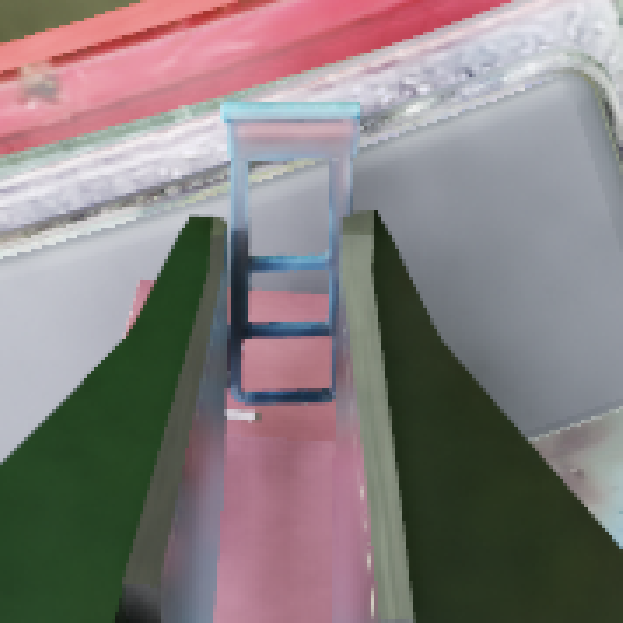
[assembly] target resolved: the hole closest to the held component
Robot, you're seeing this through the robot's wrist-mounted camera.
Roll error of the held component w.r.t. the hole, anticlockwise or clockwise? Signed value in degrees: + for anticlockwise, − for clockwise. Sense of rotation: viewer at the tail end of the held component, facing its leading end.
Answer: 2
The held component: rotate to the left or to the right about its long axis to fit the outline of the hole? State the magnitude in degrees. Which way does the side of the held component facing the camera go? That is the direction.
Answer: 2° left
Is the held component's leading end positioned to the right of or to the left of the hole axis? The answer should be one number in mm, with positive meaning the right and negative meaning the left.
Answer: 11.4
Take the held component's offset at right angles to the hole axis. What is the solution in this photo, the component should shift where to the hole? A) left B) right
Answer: A
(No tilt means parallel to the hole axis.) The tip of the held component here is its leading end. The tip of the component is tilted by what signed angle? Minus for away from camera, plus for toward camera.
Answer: +3°
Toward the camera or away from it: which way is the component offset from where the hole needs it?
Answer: Toward
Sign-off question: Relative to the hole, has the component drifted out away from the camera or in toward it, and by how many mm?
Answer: In toward the camera, 16.3 mm
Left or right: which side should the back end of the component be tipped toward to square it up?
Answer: Right
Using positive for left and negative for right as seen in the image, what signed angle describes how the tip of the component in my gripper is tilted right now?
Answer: -4°
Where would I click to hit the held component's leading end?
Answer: x=285, y=403
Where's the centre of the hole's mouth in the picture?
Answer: x=201, y=412
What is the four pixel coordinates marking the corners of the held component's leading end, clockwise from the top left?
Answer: x=230, y=400, x=339, y=400, x=340, y=405, x=230, y=405
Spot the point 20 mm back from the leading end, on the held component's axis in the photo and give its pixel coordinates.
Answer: x=288, y=269
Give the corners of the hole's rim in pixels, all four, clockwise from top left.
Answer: x=148, y=402, x=254, y=412, x=254, y=420, x=146, y=410
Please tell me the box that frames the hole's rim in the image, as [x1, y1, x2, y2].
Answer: [146, 402, 254, 420]
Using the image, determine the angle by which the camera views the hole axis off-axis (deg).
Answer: 53
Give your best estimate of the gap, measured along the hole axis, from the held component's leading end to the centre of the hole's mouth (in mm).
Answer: 14.7
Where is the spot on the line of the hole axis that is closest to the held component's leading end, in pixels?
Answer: x=206, y=330
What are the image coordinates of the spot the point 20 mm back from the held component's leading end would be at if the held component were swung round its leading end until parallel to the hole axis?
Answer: x=299, y=274
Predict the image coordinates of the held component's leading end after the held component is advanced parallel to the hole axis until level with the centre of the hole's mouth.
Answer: x=275, y=487
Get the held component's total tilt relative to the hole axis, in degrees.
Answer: 5
